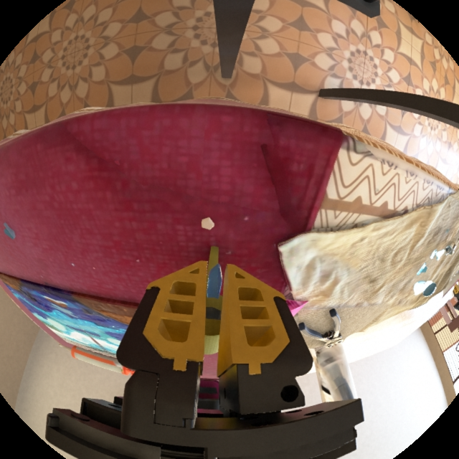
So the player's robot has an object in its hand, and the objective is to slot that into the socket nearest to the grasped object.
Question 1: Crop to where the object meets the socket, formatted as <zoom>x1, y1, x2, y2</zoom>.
<zoom>150, 250, 250, 350</zoom>
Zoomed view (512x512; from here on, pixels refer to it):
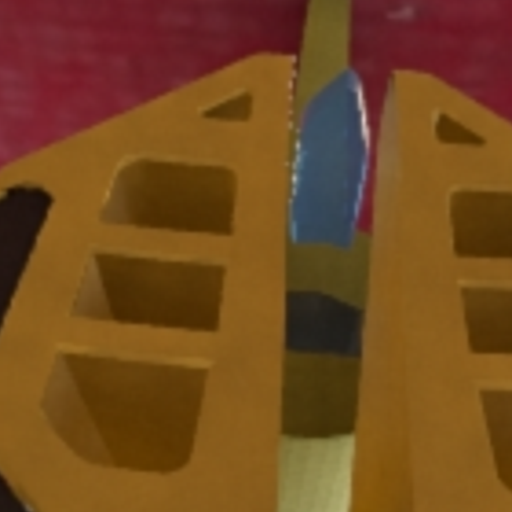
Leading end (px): [321, 236]
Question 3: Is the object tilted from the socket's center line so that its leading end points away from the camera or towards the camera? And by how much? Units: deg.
1.5° away
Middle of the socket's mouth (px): [308, 321]
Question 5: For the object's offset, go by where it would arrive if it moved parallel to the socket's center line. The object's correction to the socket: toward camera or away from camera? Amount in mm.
Toward camera, 9.3 mm.
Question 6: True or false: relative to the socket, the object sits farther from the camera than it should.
True
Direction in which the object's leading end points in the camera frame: [-0.13, 0.78, 0.61]
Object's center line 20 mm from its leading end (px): [333, 145]
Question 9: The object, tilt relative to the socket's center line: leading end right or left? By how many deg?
0.7° right
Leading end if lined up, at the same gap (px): [312, 296]
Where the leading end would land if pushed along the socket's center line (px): [317, 263]
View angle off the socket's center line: 28.8°
